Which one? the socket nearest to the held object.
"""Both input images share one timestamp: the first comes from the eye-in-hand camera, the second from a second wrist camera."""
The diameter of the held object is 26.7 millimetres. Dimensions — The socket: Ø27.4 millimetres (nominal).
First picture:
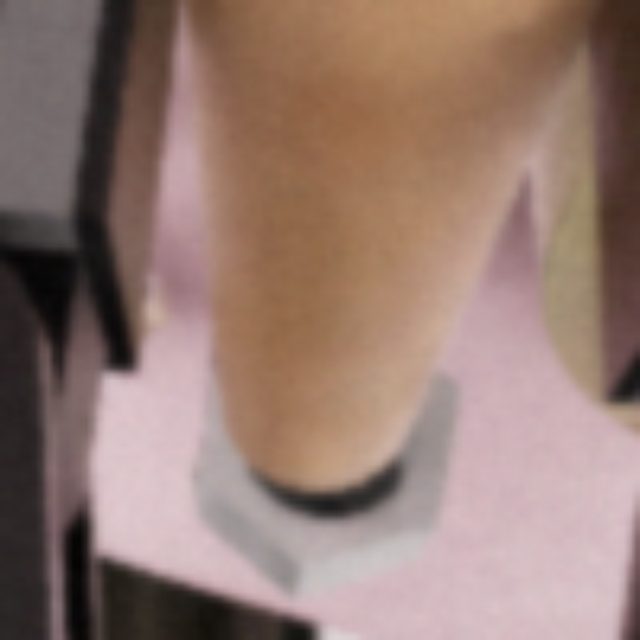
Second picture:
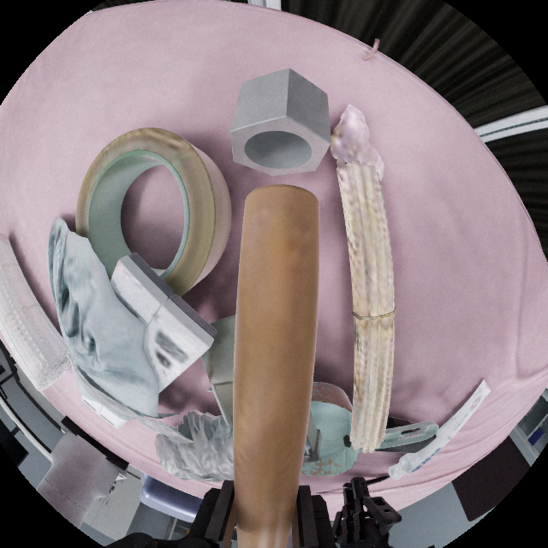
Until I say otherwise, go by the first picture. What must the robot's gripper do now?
Tilt the held object's tail end 3° away from the camera, pivoting on its leading end. Move the held object 2.8 mm right and 2.2 mm away from the camera. Then slide it straight in.
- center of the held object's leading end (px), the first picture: (316, 398)
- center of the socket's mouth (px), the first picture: (329, 430)
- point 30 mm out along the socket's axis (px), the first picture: (343, 373)
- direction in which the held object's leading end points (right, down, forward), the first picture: [-0.04, 0.39, 0.92]
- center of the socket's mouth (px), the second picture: (278, 152)
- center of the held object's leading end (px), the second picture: (282, 200)
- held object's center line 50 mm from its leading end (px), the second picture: (275, 344)
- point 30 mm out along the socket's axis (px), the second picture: (272, 219)
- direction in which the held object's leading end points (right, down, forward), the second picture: [0.05, -0.99, 0.13]
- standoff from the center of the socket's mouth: 23.0 mm
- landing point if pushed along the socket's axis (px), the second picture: (285, 150)
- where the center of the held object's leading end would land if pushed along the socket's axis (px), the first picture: (308, 440)
